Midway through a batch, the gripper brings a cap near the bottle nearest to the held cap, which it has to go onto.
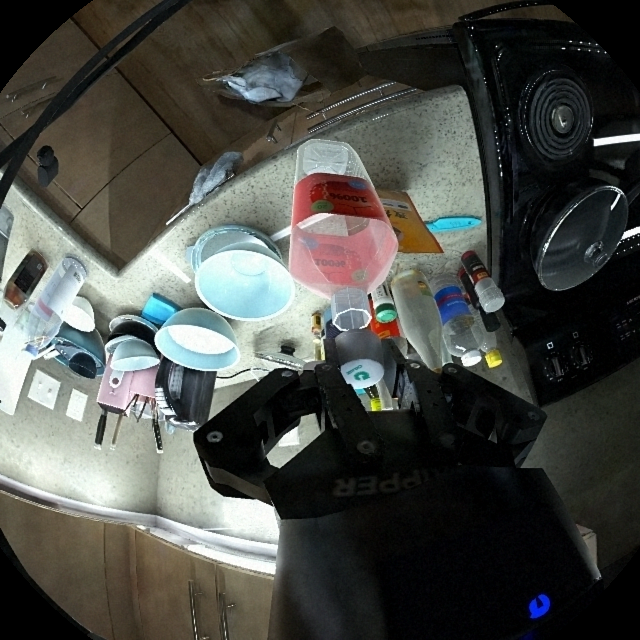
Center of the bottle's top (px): (352, 320)
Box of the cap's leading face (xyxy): [330, 328, 381, 362]
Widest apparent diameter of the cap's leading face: 51 px
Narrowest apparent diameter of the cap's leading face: 34 px
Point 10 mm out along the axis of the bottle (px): (354, 332)
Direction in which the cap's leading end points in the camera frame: [-0.01, -0.65, 0.76]
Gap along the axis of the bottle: 20.8 mm
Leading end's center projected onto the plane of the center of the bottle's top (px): (352, 320)
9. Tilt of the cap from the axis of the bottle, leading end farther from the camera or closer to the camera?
Farther
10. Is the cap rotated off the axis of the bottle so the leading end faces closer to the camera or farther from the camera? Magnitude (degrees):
13 degrees farther
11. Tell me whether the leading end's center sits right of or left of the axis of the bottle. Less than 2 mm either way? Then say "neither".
neither
